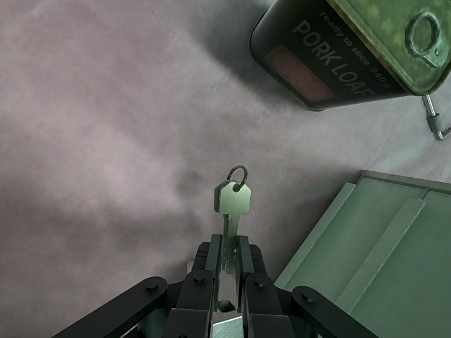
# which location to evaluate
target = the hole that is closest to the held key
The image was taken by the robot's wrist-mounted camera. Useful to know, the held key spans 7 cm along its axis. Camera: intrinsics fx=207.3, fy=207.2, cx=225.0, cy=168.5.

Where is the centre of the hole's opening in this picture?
(225, 306)
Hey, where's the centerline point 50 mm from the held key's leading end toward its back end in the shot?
(232, 196)
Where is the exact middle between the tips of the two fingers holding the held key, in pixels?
(228, 254)
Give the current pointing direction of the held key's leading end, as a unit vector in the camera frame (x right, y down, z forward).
[-0.06, 0.99, 0.12]
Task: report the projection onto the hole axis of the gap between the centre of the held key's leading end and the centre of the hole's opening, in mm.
20.0 mm
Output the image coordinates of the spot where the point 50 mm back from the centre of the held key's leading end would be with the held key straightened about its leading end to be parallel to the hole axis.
(234, 197)
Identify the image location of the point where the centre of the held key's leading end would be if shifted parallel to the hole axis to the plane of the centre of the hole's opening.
(224, 300)
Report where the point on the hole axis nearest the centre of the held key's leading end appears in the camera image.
(227, 276)
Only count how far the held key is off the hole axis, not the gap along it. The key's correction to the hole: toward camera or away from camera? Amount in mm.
Toward camera, 4.6 mm.
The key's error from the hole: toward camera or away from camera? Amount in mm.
Away from camera, 4.6 mm.
